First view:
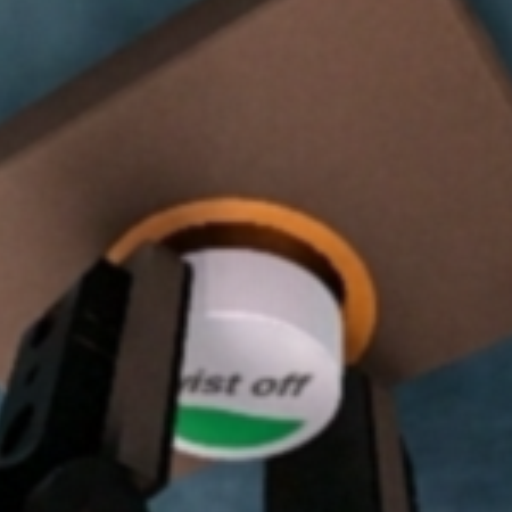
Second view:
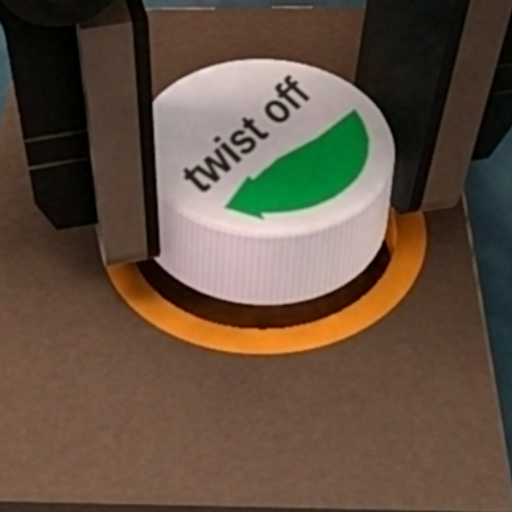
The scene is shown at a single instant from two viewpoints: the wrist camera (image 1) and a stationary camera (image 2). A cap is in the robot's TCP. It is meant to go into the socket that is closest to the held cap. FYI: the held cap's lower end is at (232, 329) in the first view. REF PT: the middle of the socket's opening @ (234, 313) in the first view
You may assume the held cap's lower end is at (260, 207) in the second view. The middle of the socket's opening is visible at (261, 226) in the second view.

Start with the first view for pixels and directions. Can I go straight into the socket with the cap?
No. Tilt the cap's rear end 4° closer to the camera, pivoting on its leading end. Then guide it straight in.
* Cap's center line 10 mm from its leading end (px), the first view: (229, 380)
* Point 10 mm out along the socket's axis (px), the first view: (231, 360)
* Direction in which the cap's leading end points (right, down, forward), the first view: [0.01, -0.64, 0.77]
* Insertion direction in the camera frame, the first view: [0.01, -0.58, 0.81]
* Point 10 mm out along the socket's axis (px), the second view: (261, 171)
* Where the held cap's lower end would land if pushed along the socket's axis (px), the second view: (260, 226)
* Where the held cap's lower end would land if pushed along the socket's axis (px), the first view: (233, 313)
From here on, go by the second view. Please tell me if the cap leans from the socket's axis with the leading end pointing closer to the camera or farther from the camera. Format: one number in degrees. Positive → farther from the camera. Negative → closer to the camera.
2
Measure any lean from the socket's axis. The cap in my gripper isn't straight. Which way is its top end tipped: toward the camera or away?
Toward the camera.
